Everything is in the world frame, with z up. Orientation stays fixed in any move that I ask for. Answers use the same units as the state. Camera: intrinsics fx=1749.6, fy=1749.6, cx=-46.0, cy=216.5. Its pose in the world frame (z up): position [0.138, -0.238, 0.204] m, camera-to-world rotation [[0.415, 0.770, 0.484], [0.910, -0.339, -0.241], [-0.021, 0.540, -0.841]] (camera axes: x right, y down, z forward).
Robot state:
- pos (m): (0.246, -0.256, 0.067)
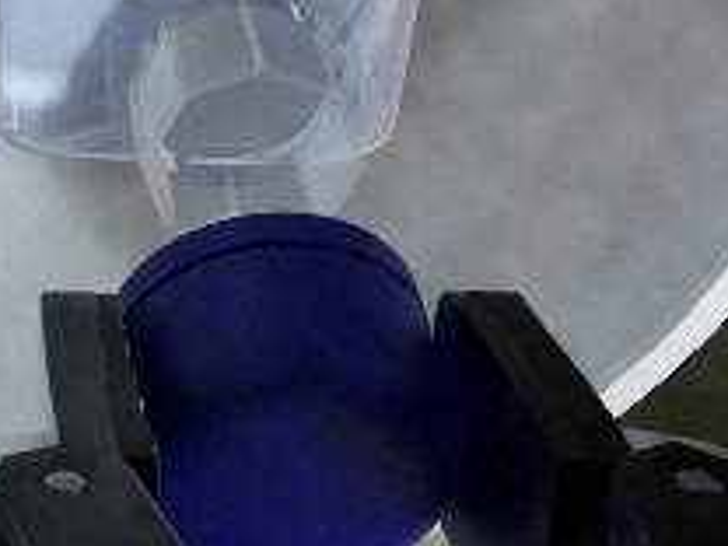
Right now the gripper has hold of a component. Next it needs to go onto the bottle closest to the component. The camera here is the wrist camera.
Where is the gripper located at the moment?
(0.246, -0.256, 0.067)
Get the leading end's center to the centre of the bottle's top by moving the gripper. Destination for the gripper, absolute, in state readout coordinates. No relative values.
(0.247, -0.253, 0.035)
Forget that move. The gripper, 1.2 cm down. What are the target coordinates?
(0.246, -0.256, 0.055)
